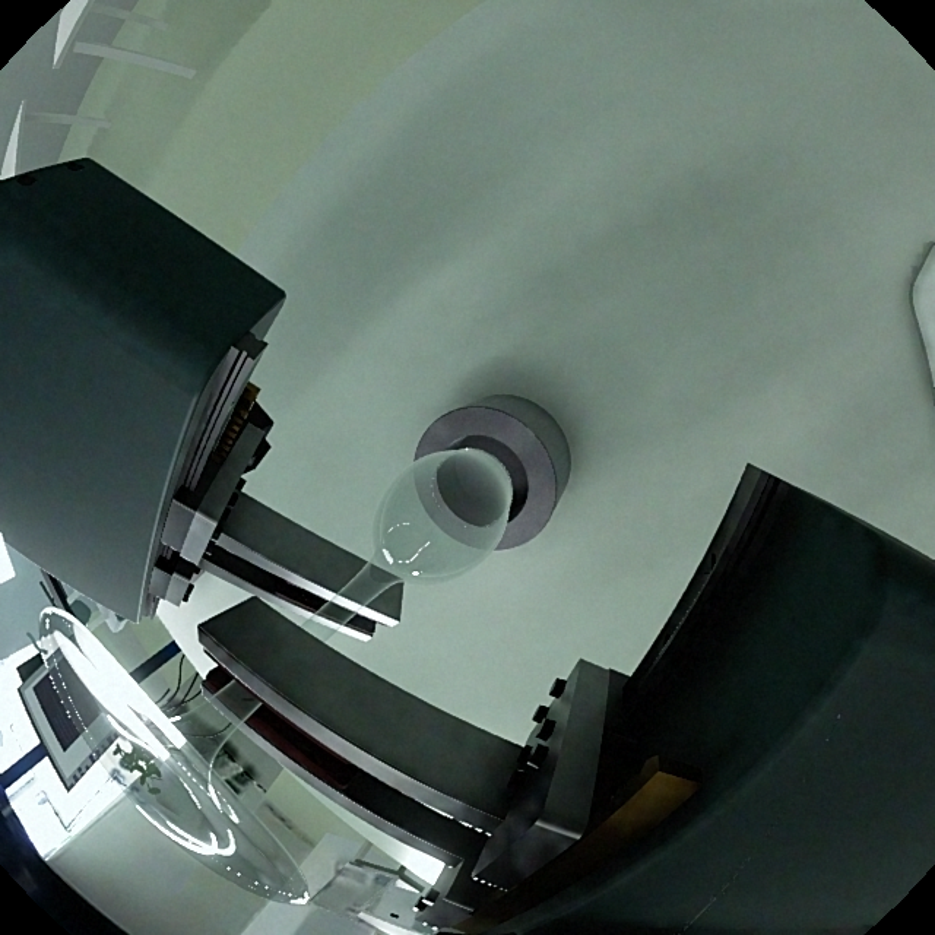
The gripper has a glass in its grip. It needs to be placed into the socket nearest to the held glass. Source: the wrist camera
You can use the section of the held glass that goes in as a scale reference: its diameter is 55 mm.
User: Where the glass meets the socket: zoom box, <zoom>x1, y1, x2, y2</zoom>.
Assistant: <zoom>180, 340, 590, 750</zoom>
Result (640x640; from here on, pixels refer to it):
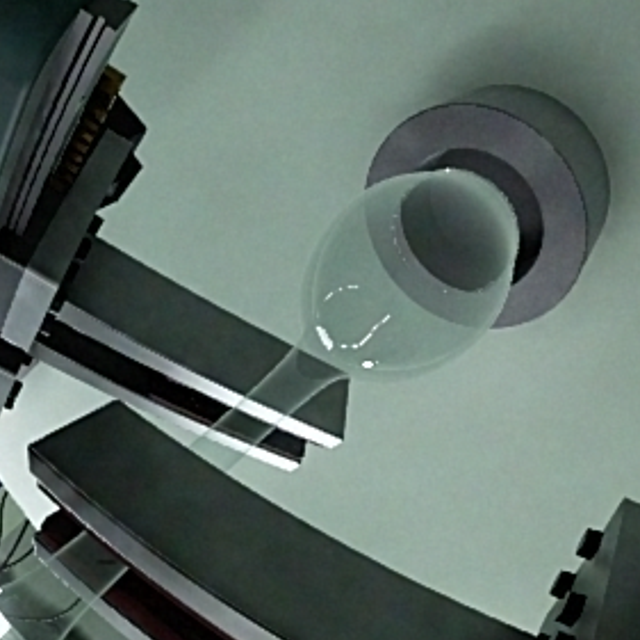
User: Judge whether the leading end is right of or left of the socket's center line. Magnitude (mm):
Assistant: Left, 3 mm
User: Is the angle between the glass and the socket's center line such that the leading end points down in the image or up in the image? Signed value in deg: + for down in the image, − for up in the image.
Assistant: +7
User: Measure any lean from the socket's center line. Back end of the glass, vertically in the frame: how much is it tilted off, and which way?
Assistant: 7°, up
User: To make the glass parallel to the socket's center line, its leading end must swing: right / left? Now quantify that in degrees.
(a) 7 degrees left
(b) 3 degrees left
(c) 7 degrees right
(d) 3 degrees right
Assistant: c
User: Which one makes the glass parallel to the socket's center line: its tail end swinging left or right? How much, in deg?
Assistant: Left, 7 degrees
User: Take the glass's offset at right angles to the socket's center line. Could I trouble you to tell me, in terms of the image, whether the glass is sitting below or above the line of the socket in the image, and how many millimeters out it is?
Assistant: Below, 2 mm
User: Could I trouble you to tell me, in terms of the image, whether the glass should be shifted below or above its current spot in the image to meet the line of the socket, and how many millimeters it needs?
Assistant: Above, 2 mm
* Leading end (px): (454, 233)
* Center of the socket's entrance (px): (469, 223)
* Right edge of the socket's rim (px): (543, 233)
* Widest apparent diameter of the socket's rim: 153 px
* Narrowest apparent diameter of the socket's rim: 134 px
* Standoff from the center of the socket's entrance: 8 mm
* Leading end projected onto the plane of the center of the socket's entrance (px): (462, 226)
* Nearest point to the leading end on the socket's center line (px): (461, 230)
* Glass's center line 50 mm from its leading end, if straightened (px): (393, 289)
